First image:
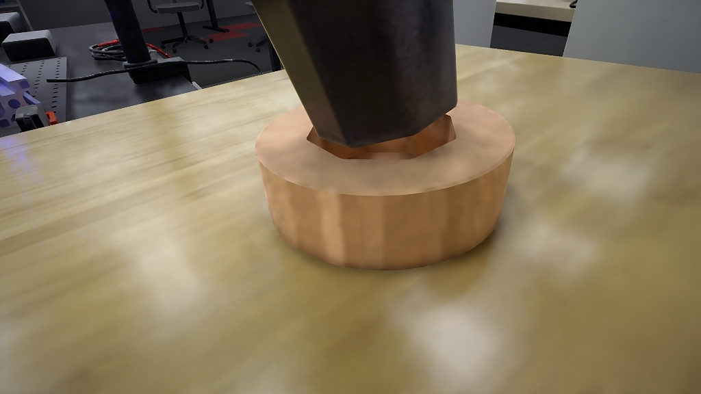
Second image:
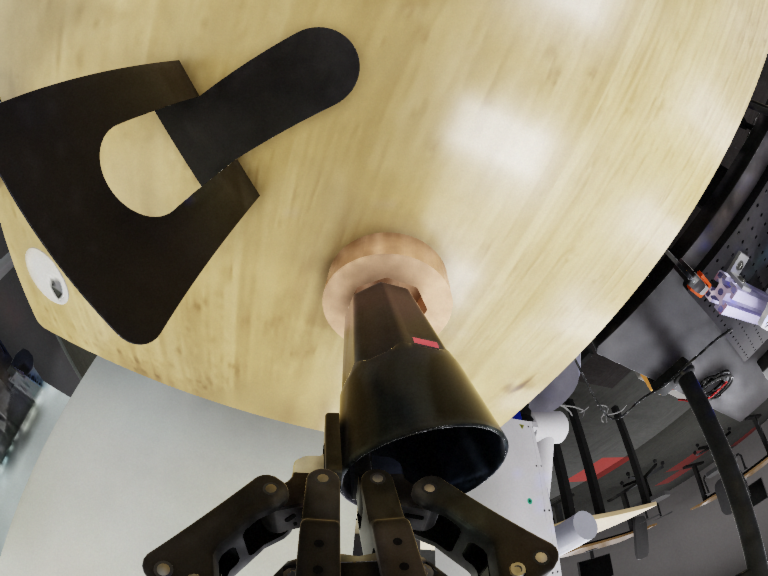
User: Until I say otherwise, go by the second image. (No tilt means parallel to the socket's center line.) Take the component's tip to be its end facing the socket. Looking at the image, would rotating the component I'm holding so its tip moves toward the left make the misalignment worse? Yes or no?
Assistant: Yes
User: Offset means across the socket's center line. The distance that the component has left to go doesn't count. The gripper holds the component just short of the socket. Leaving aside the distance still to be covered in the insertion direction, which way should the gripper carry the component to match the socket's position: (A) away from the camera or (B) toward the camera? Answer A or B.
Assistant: A
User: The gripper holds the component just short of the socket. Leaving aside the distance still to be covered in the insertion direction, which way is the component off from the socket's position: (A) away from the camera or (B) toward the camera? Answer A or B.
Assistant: B
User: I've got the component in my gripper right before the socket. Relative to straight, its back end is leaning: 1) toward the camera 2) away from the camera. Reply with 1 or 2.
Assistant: 1
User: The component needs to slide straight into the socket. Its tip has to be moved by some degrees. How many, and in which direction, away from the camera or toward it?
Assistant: 9 degrees, toward the camera.
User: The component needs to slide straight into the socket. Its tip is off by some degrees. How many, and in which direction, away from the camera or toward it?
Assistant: 9 degrees, away from the camera.
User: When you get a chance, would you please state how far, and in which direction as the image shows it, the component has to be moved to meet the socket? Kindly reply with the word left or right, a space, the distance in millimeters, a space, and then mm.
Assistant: right 4.2 mm
